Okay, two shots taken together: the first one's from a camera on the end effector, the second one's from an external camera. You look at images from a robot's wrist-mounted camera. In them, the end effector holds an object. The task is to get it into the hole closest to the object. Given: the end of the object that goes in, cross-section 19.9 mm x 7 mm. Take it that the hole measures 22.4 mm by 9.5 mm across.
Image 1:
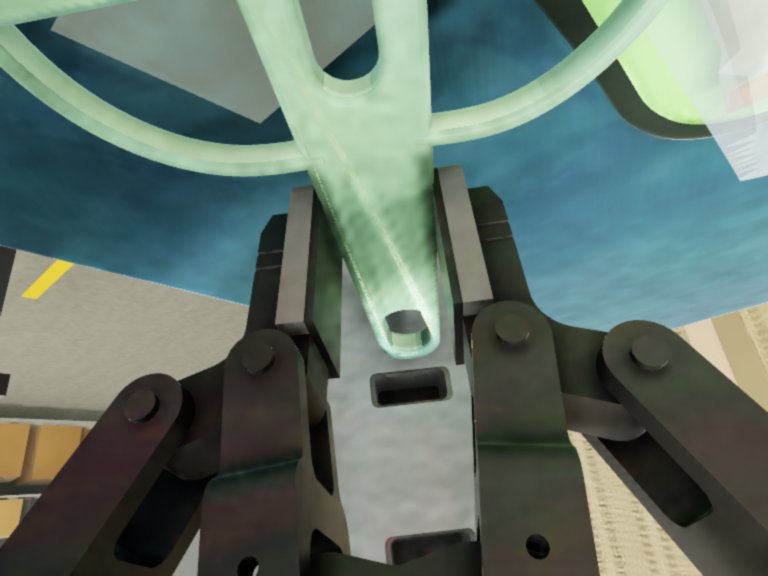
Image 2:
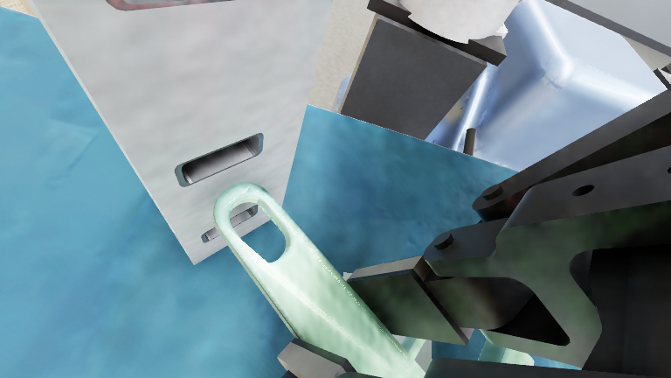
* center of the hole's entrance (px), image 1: (410, 386)
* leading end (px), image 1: (410, 350)
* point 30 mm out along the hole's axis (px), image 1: (413, 360)
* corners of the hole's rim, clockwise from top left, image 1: (374, 375), (443, 368), (448, 397), (377, 405)
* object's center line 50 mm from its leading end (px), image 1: (393, 244)
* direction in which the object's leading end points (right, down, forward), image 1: [0.13, 0.60, 0.79]
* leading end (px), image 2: (228, 189)
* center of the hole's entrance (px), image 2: (223, 159)
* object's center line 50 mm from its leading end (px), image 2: (325, 317)
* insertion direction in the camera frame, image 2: [-0.63, -0.74, 0.24]
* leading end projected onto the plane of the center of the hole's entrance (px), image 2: (222, 180)
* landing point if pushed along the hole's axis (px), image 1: (410, 353)

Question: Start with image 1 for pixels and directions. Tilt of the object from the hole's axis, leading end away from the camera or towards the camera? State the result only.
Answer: towards

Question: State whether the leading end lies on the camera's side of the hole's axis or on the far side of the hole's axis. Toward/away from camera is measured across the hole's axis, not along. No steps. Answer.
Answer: far side

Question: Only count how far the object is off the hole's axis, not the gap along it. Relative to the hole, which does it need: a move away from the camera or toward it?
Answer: toward

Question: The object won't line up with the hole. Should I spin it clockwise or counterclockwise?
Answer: Spin it 2° counterclockwise.

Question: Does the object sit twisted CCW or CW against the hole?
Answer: It sits twisted 2° CW.

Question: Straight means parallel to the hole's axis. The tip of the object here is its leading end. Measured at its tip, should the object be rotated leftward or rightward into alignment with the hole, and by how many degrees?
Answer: Leftward, 7°

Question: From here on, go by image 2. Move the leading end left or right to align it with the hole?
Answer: right

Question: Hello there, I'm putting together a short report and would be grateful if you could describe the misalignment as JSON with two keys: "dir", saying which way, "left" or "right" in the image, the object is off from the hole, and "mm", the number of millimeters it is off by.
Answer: {"dir": "left", "mm": 4}
